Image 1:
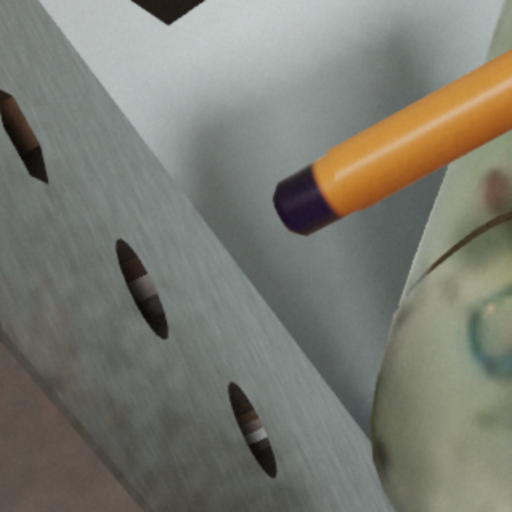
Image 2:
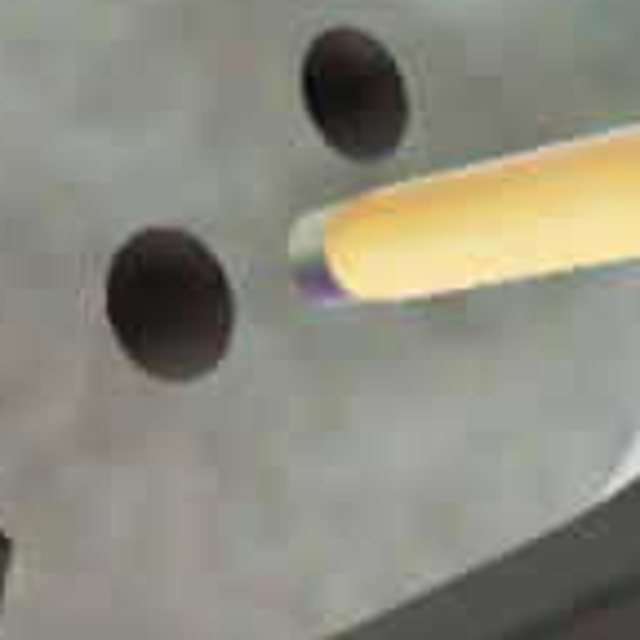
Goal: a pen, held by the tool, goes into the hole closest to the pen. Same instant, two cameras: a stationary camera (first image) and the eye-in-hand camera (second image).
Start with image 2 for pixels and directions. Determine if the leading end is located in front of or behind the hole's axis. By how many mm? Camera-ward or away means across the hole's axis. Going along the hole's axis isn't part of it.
in front, 1 mm
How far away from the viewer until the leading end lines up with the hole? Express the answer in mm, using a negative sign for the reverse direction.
1
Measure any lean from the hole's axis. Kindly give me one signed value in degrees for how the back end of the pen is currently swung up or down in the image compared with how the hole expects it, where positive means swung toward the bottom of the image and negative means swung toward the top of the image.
+4°
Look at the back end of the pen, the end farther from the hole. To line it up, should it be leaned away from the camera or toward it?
Away
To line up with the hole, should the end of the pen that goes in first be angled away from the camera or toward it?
toward
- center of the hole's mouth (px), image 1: [142, 289]
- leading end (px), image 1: [283, 214]
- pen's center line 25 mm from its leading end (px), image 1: [485, 103]
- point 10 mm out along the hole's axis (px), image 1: [224, 250]
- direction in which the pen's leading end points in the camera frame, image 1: [-0.83, 0.45, 0.33]
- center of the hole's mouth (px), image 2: [171, 304]
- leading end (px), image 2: [314, 259]
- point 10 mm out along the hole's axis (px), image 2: [254, 277]
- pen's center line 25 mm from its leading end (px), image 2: [561, 206]
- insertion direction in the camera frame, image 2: [-0.67, 0.25, 0.70]
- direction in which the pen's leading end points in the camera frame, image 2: [-0.63, 0.18, 0.76]
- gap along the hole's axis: 18 mm
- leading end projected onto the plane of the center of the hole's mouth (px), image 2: [164, 308]
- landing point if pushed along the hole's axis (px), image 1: [138, 283]
